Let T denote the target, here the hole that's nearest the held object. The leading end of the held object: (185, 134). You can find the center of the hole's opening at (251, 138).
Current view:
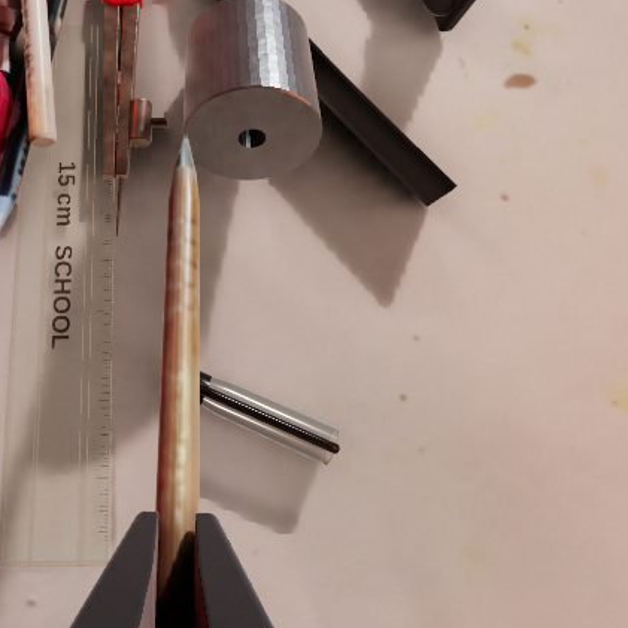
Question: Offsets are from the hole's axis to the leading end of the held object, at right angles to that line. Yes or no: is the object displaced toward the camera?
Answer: Yes
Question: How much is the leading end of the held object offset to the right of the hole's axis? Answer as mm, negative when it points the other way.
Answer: -16.9
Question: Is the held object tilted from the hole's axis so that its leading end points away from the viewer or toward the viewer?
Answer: toward
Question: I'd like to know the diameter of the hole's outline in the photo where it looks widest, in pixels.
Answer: 28 px
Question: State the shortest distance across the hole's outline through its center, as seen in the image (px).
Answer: 18 px
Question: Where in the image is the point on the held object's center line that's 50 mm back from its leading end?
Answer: (180, 323)
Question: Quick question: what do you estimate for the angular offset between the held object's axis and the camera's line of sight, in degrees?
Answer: 49°
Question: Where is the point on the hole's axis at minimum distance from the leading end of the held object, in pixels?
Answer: (252, 148)
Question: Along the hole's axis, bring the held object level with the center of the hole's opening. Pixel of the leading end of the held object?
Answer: (185, 124)
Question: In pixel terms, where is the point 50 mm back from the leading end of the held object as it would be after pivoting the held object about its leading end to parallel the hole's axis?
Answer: (179, 320)
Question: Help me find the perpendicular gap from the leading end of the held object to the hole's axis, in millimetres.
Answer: 17.9 mm
